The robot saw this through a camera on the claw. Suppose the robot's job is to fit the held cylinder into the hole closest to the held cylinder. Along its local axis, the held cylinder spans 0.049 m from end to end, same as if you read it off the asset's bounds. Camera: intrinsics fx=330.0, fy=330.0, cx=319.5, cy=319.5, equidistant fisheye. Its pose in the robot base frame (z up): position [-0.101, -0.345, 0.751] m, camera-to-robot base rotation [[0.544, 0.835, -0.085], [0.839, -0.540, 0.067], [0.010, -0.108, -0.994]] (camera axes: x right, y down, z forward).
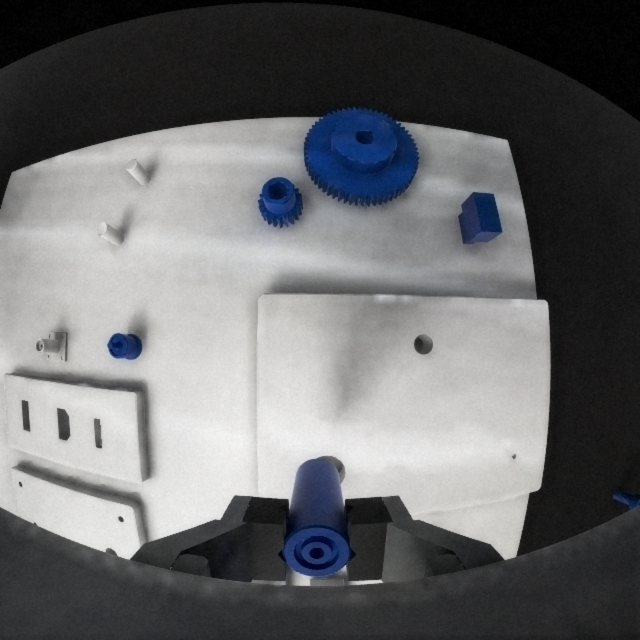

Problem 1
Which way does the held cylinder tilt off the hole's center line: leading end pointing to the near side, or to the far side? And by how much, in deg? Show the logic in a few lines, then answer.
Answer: Leading end at (317, 477)
30 mm back along its center line: (317, 516)
If it were straight, that would be at (317, 514)
The difference has a component of 1.9 px to the far side
At about 2.95 px/mm, that's 1.9 / 2.95 = 0.6 mm
Its back end leans asin(0.6 / 30) = 1° that way, so its leading end points to the near side
Final answer: 1 degree to the near side

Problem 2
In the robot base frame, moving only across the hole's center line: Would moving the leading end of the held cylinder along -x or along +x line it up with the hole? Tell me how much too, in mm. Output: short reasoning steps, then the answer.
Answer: Move right ≈ 3.9 mm, along [0.50, 0.86, 0.00]
Move to the far side ≈ 8.0 mm, along [0.86, -0.50, 0.00]
x: 3.9 × 0.5 + 8.0 × 0.86 = 8.8 mm
Final answer: 8.8 mm +x

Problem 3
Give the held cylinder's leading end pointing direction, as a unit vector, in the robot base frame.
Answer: [-0.02, 0.02, -1.00]

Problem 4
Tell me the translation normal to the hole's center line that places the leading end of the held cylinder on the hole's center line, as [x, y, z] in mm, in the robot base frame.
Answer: [8.9, -0.7, 0.0]

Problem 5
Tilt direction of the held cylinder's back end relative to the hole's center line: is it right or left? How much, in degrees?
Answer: 0 degrees

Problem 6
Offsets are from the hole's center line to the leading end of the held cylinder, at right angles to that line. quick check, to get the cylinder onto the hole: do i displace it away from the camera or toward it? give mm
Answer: away from the camera, 8.0 mm
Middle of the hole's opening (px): (326, 473)
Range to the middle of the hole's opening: 15.4 cm
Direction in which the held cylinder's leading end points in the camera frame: [0.00, 0.09, 1.00]
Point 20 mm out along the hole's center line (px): (328, 489)
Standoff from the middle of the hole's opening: 26.4 mm
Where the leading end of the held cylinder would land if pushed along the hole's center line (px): (317, 457)
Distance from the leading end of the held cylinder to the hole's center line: 8.9 mm
